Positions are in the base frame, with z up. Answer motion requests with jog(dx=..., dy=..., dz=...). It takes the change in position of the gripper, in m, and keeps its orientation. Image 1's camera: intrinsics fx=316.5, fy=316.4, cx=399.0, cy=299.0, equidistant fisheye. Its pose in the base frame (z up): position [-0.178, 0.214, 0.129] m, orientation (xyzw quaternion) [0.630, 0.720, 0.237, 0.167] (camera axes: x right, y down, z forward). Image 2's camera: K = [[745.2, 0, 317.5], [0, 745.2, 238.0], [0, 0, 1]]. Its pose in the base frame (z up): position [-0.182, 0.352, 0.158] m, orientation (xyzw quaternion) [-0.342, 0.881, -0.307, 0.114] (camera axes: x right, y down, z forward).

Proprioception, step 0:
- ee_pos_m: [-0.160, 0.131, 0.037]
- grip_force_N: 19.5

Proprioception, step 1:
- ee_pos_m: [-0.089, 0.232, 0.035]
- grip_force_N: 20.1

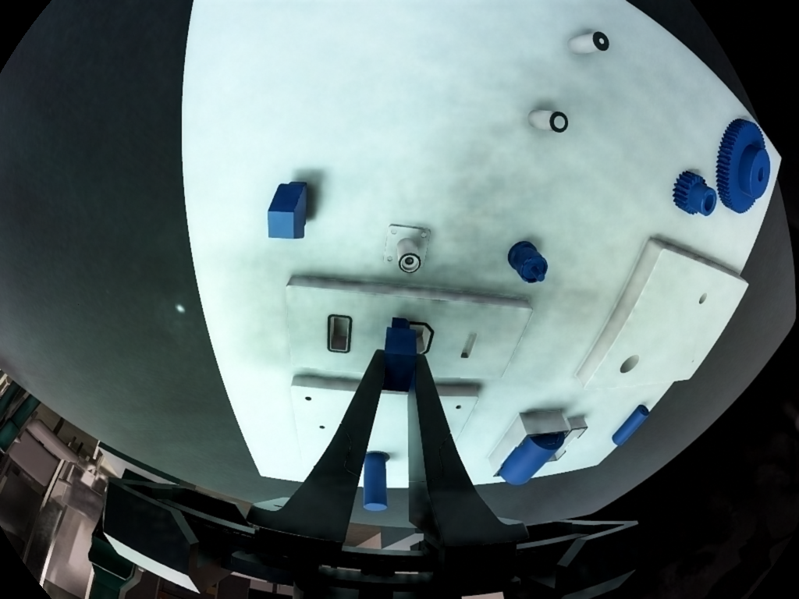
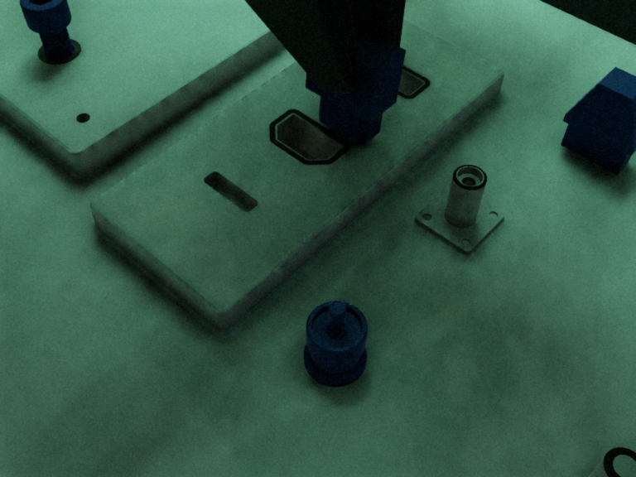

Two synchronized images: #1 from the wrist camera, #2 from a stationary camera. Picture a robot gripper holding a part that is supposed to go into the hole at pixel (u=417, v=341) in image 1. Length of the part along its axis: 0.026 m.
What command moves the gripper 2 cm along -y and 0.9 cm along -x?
jog(dx=-0.009, dy=-0.020, dz=0.000)

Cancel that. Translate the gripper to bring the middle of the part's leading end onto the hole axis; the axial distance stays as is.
jog(dx=0.006, dy=0.010, dz=0.000)
